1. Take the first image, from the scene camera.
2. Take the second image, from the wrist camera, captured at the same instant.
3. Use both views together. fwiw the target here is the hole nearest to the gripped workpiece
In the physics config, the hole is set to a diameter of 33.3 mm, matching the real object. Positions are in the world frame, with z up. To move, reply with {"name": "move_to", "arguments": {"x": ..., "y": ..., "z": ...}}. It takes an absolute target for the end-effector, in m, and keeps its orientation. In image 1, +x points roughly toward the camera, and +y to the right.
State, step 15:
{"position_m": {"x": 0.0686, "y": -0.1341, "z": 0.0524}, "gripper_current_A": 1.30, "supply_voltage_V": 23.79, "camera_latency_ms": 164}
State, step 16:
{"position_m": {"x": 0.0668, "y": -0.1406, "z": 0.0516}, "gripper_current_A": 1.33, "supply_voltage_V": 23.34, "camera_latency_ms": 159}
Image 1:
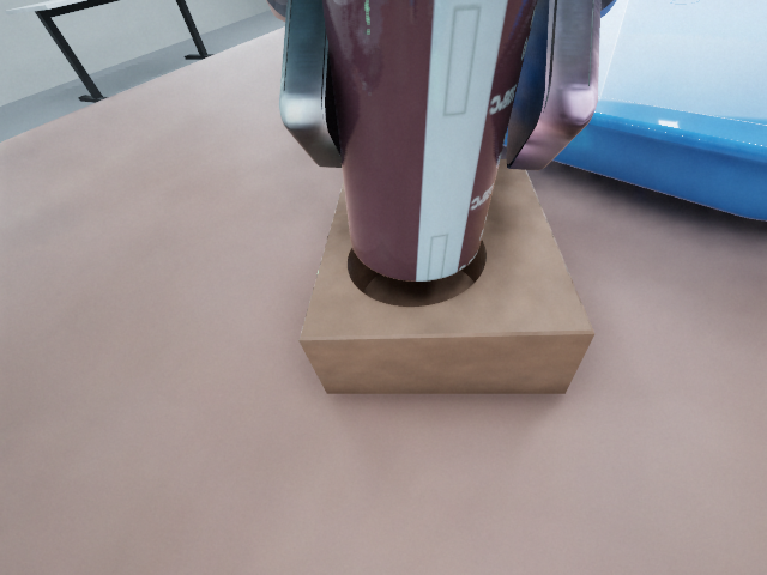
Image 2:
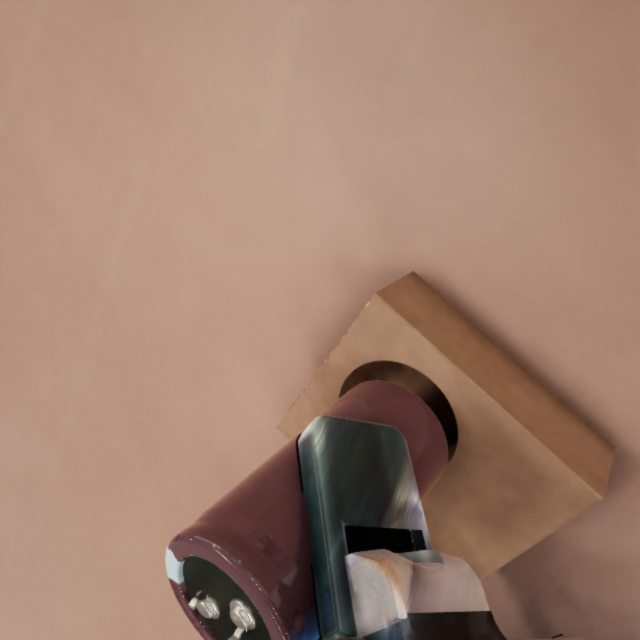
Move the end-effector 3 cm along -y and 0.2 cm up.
{"name": "move_to", "arguments": {"x": 0.0668, "y": -0.1706, "z": 0.0536}}

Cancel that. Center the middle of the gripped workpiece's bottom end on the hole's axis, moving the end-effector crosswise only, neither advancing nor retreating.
{"name": "move_to", "arguments": {"x": 0.0685, "y": -0.1407, "z": 0.0516}}

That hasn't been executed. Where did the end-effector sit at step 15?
{"x": 0.0686, "y": -0.1341, "z": 0.0524}
